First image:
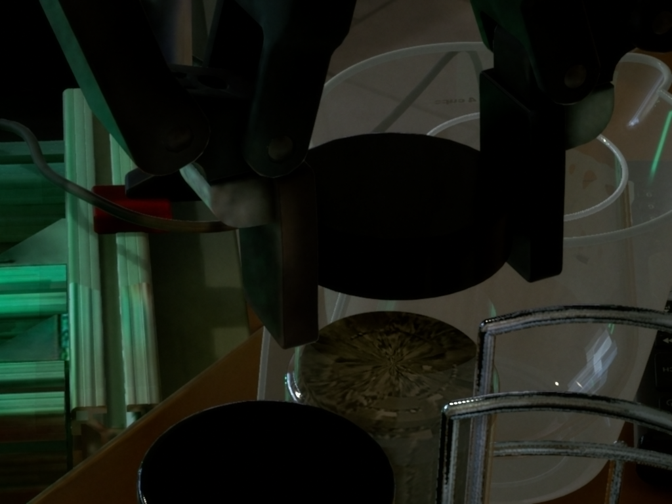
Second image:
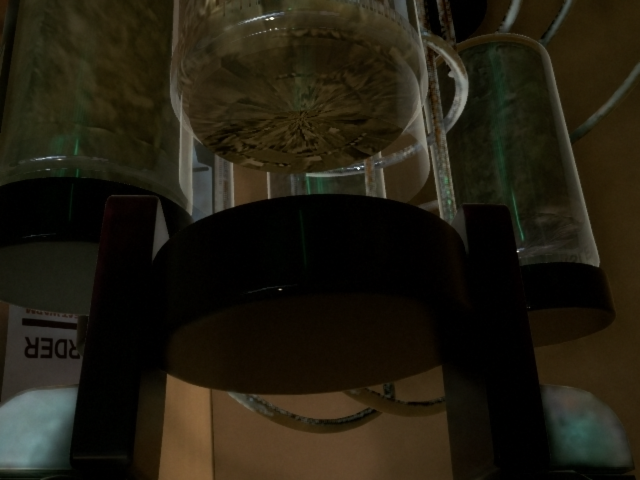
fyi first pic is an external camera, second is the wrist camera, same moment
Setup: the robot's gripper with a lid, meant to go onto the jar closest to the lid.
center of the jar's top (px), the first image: (393, 364)
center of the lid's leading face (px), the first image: (393, 240)
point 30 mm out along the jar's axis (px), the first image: (400, 237)
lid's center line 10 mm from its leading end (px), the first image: (395, 194)
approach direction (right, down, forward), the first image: [-0.03, 0.83, 0.55]
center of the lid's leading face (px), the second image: (309, 272)
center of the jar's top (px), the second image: (301, 118)
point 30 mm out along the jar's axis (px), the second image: (312, 288)
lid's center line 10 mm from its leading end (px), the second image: (314, 337)
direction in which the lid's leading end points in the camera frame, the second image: [-0.07, -0.89, 0.46]
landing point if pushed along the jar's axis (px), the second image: (299, 111)
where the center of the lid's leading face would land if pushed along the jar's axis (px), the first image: (387, 358)

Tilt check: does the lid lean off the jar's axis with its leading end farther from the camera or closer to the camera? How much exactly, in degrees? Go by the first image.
3° closer

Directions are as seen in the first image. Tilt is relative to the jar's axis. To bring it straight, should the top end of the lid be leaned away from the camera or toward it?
Lean it 3 degrees toward the camera.

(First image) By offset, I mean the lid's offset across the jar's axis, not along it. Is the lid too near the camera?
No
